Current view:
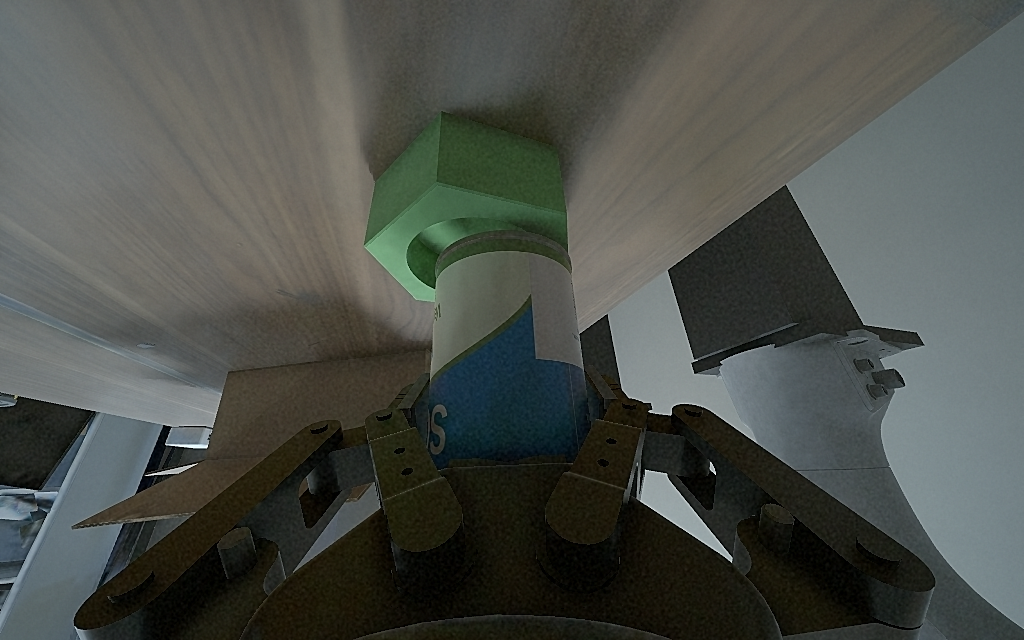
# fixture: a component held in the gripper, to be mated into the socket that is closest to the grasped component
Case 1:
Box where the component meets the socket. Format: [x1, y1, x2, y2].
[340, 150, 750, 560]
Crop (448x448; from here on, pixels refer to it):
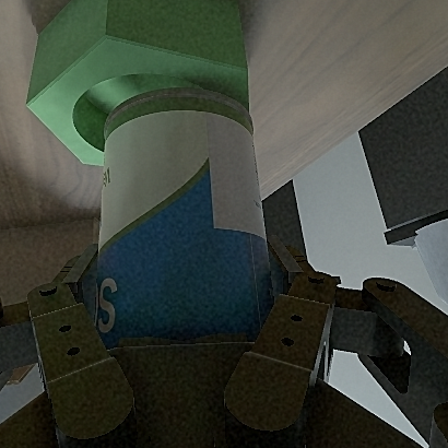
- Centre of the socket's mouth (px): (149, 126)
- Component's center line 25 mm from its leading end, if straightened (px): (181, 183)
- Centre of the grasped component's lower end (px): (179, 134)
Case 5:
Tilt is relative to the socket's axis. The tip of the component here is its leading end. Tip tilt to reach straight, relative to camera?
2° away from the camera.
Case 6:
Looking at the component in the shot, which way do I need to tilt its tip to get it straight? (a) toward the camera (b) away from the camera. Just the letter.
b
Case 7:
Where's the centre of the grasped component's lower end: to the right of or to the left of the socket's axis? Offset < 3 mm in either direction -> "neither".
Right
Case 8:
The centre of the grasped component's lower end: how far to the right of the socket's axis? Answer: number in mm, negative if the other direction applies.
13.1
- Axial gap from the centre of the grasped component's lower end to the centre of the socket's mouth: 3.7 mm
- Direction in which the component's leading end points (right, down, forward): [-0.04, -0.92, 0.38]
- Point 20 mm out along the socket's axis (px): (149, 165)
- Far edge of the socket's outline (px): (153, 161)
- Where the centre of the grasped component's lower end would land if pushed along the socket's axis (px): (178, 127)
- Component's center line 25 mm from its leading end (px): (180, 184)
